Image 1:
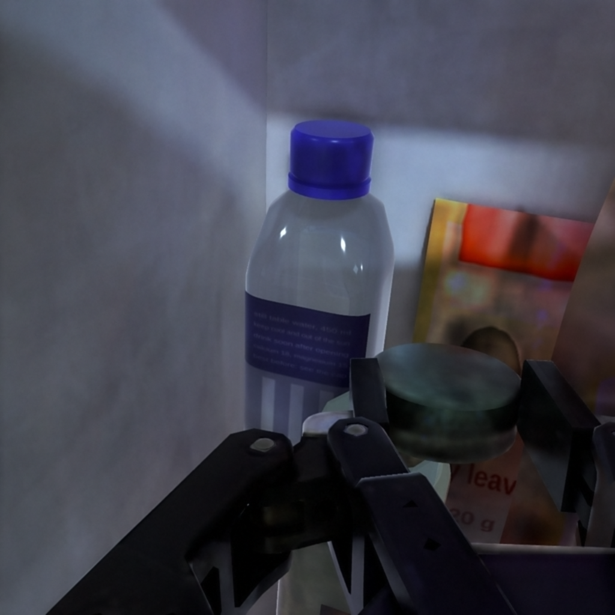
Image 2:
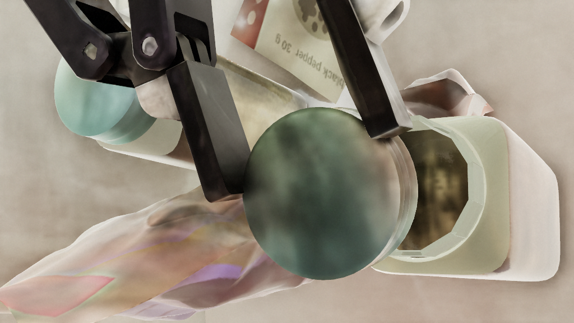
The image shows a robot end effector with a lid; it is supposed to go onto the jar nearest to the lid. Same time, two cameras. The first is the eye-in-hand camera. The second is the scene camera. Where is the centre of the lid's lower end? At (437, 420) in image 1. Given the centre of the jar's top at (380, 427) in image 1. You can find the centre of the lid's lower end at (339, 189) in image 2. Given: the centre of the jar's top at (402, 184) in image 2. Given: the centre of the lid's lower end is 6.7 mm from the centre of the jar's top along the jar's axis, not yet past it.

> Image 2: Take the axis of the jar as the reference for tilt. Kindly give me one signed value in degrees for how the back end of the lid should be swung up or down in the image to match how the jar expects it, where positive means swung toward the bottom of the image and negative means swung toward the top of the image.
-8°
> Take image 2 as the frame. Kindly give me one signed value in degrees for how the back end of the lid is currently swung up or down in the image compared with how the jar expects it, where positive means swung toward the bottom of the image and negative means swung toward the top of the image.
+8°
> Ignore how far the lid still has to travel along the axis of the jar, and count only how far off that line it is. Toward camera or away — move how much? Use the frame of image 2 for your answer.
14.6 mm toward the camera.
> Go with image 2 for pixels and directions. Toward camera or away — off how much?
14.6 mm away from the camera.
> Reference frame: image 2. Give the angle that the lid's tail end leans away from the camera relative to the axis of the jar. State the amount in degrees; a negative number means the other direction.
-7
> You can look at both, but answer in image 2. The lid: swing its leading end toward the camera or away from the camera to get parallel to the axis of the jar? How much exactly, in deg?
7° toward
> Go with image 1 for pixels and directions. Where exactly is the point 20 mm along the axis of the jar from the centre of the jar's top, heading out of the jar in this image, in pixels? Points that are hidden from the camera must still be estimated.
(387, 373)
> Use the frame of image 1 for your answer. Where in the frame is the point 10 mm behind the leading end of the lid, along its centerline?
(441, 390)
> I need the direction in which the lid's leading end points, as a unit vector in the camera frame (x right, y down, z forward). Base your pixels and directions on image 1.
[-0.05, 0.95, 0.32]
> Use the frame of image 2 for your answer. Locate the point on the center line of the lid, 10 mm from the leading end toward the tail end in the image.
(325, 191)
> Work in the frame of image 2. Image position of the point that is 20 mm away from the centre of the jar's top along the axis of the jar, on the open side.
(375, 174)
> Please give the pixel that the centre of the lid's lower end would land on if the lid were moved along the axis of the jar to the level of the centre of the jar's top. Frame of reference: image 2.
(348, 192)
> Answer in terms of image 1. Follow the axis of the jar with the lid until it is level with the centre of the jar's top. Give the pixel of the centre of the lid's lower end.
(433, 438)
